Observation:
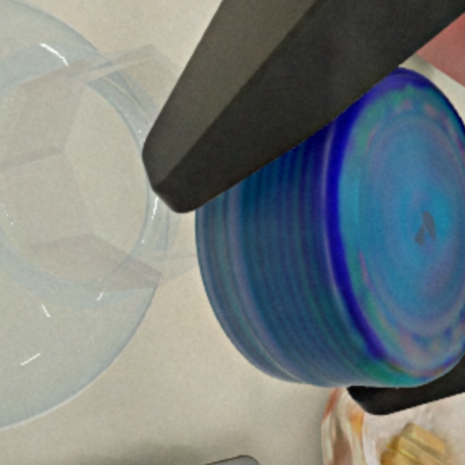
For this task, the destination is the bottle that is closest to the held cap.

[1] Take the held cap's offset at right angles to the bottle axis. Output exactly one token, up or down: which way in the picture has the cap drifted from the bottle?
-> down

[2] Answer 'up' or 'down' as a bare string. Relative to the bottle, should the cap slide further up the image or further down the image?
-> up

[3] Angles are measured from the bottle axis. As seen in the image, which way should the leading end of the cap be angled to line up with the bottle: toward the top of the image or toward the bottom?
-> bottom

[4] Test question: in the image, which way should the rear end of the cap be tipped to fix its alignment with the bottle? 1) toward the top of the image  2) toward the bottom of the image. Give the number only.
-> 1

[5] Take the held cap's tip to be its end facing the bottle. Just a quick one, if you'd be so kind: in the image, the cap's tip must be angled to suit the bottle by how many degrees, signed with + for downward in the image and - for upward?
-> +2°

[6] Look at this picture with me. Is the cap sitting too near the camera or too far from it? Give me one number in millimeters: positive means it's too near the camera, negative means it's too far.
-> -7.9 mm

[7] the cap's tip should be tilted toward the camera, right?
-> yes

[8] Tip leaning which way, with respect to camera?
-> Away from the camera.

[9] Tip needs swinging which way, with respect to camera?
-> Toward the camera.
